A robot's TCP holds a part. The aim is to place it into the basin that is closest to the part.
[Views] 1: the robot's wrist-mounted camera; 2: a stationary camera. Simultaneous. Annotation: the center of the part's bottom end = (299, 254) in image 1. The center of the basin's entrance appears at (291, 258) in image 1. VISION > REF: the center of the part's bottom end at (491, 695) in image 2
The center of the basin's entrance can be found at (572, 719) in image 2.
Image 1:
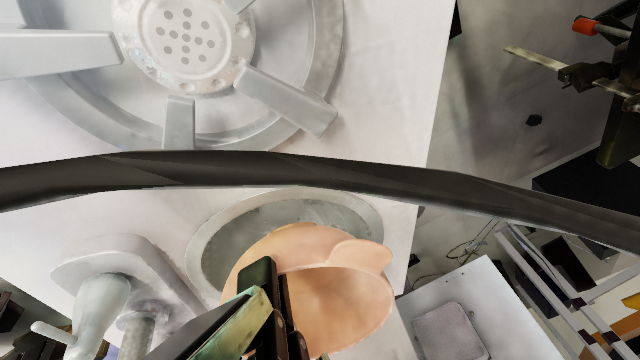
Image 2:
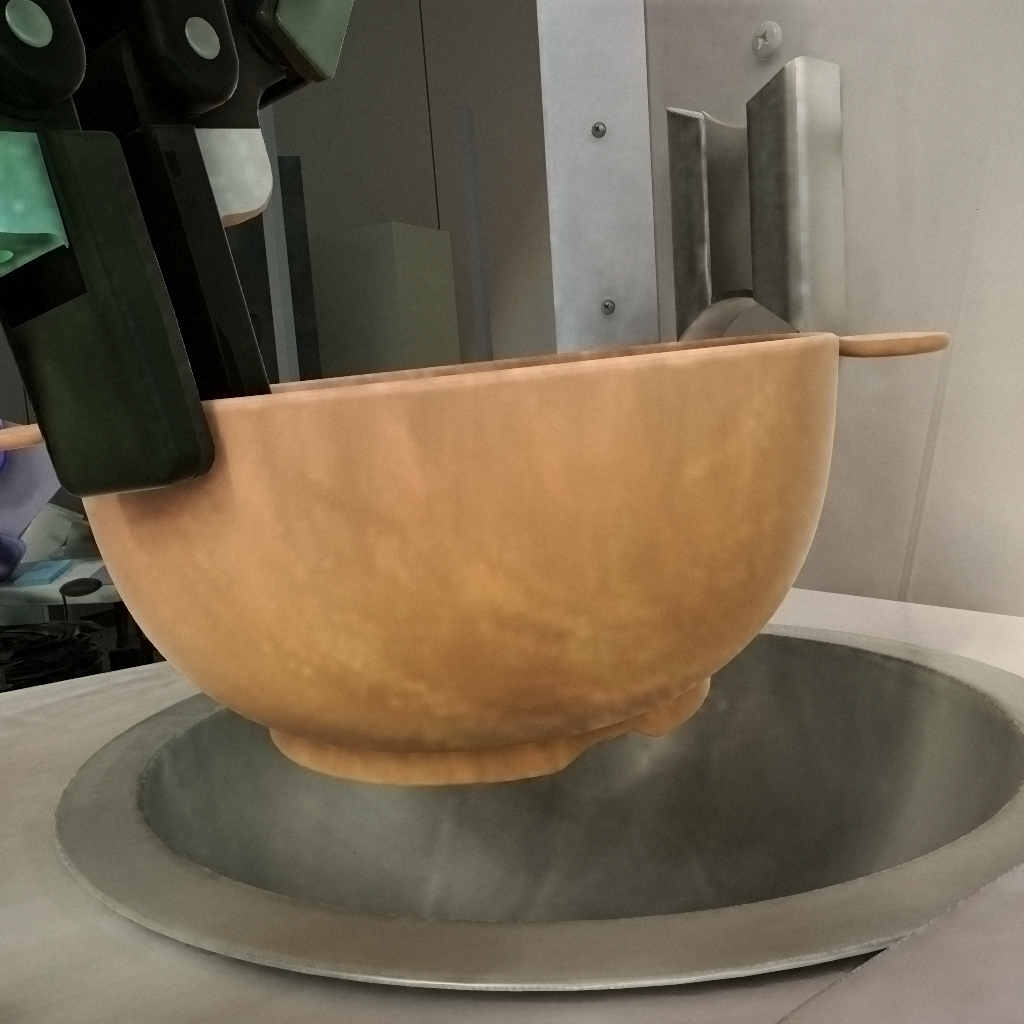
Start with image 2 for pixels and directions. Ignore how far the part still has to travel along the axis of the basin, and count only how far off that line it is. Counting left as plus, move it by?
-13.9 mm
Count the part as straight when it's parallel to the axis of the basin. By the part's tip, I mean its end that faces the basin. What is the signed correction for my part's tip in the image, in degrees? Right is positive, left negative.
-3°
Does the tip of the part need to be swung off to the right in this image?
No.
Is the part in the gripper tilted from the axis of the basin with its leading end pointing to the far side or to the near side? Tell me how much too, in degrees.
3 degrees to the far side
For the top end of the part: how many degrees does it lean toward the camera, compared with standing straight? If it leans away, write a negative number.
+3°
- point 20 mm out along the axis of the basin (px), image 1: (294, 280)
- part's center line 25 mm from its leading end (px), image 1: (304, 280)
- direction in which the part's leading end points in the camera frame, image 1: [-0.18, -0.60, 0.78]
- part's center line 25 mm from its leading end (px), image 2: (475, 555)
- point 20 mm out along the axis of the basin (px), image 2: (566, 606)
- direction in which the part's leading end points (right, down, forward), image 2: [0.11, 0.98, 0.15]
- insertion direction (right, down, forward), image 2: [0.06, 0.99, 0.10]
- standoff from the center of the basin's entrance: 5.2 mm
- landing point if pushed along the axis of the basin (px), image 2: (493, 724)
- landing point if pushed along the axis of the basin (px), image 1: (298, 249)
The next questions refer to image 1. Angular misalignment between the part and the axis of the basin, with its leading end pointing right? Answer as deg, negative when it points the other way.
+1
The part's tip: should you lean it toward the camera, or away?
toward
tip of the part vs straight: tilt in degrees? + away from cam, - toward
+4°
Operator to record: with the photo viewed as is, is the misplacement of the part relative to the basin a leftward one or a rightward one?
Rightward
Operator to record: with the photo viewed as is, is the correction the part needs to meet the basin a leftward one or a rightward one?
Leftward
